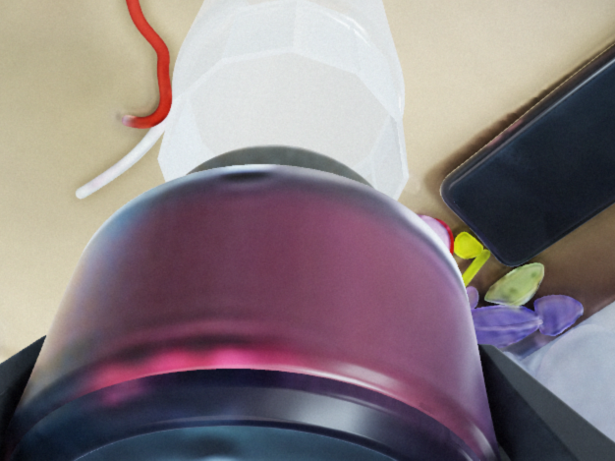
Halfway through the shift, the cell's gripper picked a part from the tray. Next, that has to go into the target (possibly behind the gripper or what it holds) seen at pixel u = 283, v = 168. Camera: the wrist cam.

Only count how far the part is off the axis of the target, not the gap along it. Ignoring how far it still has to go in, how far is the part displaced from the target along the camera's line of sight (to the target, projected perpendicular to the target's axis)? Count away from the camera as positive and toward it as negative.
-1.9 mm

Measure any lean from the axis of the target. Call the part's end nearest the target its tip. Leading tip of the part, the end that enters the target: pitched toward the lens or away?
Toward the lens

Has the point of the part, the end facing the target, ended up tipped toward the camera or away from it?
Toward the camera
